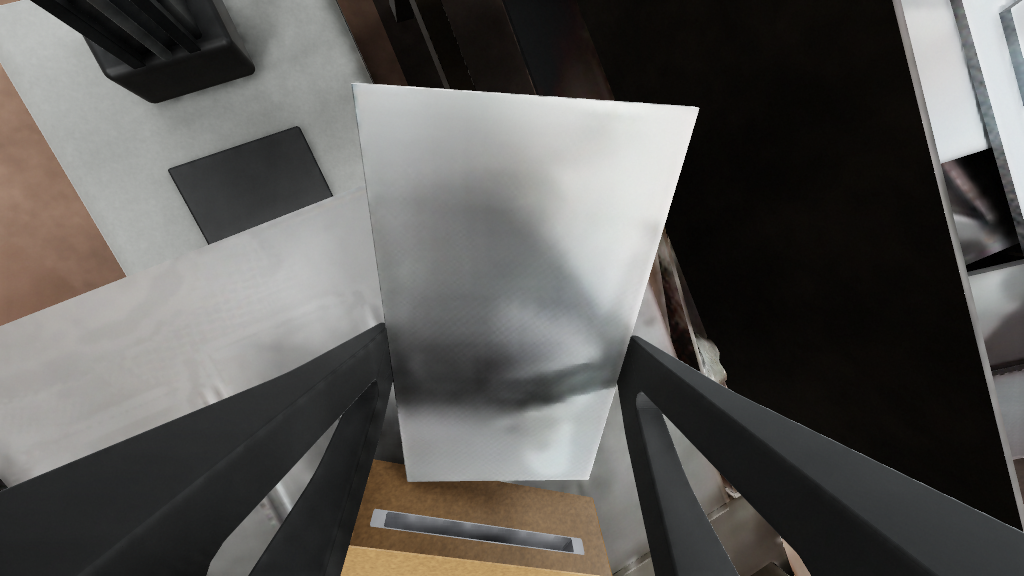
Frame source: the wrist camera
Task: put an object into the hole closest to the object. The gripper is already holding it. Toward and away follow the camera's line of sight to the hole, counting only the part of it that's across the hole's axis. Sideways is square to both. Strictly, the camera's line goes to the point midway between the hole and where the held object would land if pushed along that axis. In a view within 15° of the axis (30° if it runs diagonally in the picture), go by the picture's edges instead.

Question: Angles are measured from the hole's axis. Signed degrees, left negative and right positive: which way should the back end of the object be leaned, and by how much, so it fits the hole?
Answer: +14°
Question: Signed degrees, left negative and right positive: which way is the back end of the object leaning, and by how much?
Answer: -14°
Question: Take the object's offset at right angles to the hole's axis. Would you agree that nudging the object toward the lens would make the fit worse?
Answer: No
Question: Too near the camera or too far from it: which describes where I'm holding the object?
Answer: Too far from it.
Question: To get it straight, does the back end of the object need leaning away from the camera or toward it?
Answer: Away from the camera
